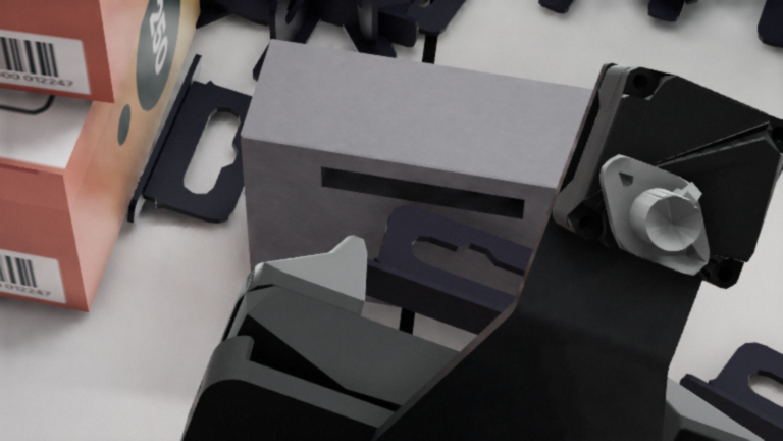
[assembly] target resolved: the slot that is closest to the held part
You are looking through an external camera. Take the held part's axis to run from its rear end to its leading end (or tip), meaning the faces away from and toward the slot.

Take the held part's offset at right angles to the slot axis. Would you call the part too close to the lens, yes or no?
Yes
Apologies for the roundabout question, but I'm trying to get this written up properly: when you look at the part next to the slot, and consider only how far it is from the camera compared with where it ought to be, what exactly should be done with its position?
Move it farther from the camera
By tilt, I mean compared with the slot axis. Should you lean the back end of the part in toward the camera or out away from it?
away
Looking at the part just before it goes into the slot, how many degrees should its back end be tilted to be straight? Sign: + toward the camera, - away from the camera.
-7°
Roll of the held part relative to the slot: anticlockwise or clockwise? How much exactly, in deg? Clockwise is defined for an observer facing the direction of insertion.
16 degrees clockwise
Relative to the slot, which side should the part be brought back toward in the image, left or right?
Left
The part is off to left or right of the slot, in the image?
Right
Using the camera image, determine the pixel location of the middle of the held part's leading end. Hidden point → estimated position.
(481, 233)
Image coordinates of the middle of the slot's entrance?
(421, 193)
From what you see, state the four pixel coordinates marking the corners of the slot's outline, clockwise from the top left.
(321, 166), (524, 199), (522, 219), (321, 186)
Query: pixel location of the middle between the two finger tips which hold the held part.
(468, 306)
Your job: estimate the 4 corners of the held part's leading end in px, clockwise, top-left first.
(401, 201), (562, 259), (559, 265), (399, 206)
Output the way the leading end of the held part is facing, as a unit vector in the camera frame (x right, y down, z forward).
[0.17, -0.70, 0.69]
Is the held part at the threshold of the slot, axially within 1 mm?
No
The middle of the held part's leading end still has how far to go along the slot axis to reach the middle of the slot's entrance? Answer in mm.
13 mm
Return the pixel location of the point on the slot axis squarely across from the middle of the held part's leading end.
(411, 237)
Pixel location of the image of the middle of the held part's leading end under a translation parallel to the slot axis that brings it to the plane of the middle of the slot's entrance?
(491, 188)
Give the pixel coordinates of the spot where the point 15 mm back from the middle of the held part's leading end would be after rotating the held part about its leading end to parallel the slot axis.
(469, 288)
